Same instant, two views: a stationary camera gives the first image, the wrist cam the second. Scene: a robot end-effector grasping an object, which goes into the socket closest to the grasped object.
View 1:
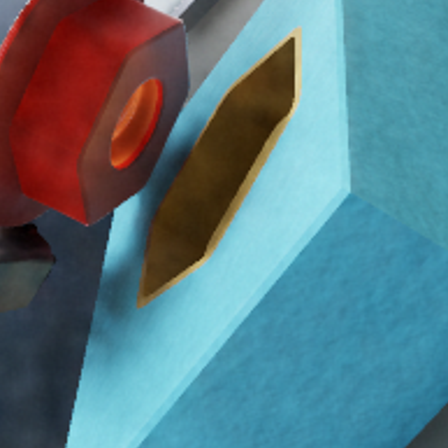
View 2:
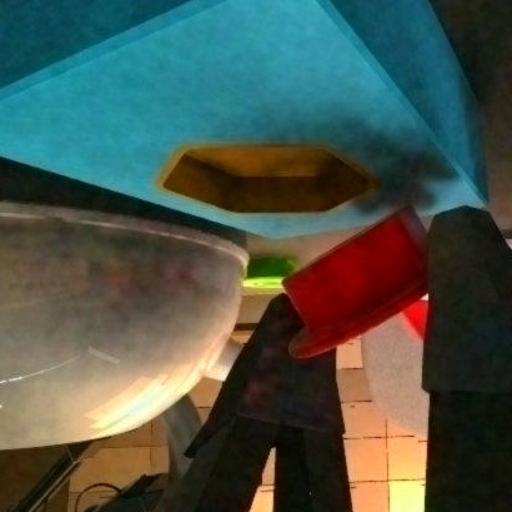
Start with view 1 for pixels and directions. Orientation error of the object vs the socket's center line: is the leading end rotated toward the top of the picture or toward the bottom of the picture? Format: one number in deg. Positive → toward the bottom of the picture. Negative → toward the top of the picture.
-5
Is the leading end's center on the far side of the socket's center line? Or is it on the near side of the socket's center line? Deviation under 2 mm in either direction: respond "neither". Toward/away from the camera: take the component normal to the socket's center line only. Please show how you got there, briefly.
View 1: leading end at [138, 124], socket at [218, 166]
View 2: leading end at [346, 241], socket at [270, 186]
Let g be the gap along the axis, d the offset away from view 1's camera, and s the offset downward in view 1
s ≈ 0.5 mm
In view 1 it looks 10.9 mm out along the axis: 0.97 g + 0.24 d = 10.9
In view 2 it looks 13.1 mm across the axis (right is positive): 0.91 d + 0.41 s = 13.1
Solving: g = 7.7 mm, d = 14.2 mm
Answer: far side
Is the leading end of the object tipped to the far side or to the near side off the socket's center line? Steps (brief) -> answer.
If it were straight, the object would be seen about 79° from end-on
It's seen about 111° from end-on
Its tail end leans 111 - 79 = 32° to the far side, so its leading end points to the near side
Answer: near side
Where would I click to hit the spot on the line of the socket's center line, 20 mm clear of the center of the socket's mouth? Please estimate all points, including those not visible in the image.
[66, 76]
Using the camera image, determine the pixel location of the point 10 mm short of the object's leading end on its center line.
[69, 92]
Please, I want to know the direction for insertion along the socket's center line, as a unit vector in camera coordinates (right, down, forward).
[0.84, 0.50, 0.19]
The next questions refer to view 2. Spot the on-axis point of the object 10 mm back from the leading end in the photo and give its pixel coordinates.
[375, 289]
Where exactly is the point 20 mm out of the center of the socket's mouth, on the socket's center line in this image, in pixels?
[270, 310]
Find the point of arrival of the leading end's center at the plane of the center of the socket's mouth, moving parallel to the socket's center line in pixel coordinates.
[345, 199]
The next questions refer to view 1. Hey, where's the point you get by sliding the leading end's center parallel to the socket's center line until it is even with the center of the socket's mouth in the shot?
[191, 156]
